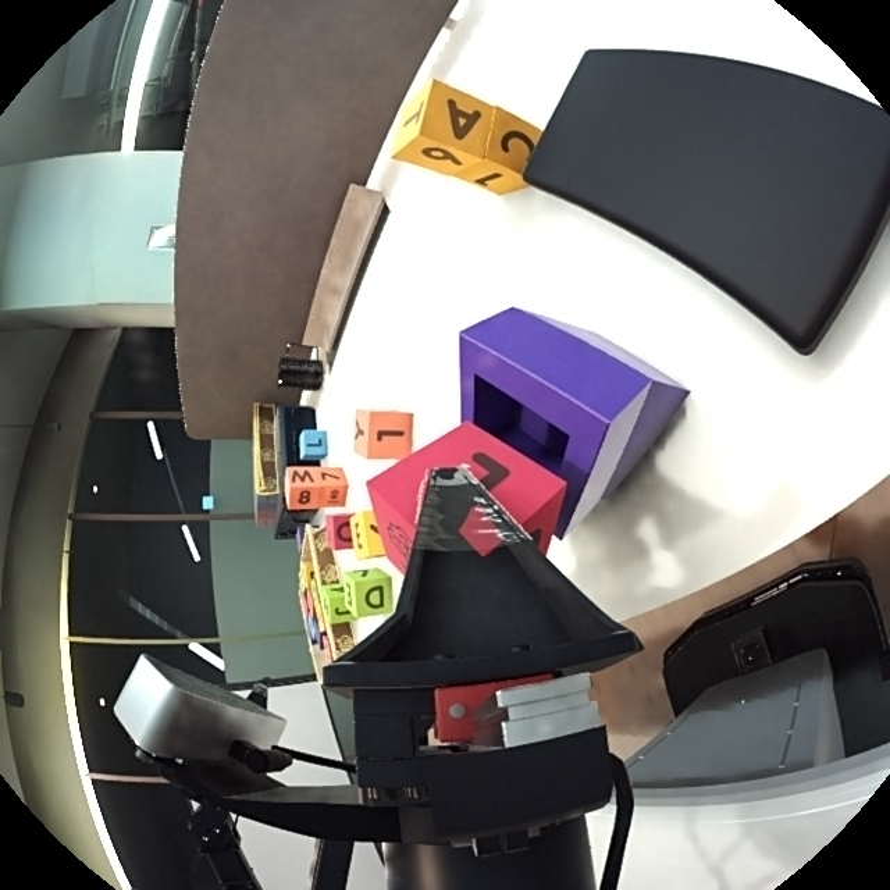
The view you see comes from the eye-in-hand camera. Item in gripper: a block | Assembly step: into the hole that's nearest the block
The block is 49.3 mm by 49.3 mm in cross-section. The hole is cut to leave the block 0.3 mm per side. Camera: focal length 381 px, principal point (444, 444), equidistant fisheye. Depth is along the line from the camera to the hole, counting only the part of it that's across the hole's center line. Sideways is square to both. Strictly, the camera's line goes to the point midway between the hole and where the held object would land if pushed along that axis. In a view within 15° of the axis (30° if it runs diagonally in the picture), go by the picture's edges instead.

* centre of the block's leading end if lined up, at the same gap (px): (485, 465)
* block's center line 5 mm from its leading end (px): (500, 499)
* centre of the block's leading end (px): (508, 493)
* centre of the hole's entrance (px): (513, 444)
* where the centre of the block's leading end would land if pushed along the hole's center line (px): (535, 470)

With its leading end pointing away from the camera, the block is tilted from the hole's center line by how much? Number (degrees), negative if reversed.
+5

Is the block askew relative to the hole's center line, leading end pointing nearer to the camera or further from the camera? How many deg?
further, 5 degrees

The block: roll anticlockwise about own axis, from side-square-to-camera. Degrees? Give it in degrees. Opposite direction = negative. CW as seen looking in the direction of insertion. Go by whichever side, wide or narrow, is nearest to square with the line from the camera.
+28

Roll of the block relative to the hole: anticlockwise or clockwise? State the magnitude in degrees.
anticlockwise, 6 degrees

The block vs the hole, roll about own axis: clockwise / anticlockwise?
anticlockwise
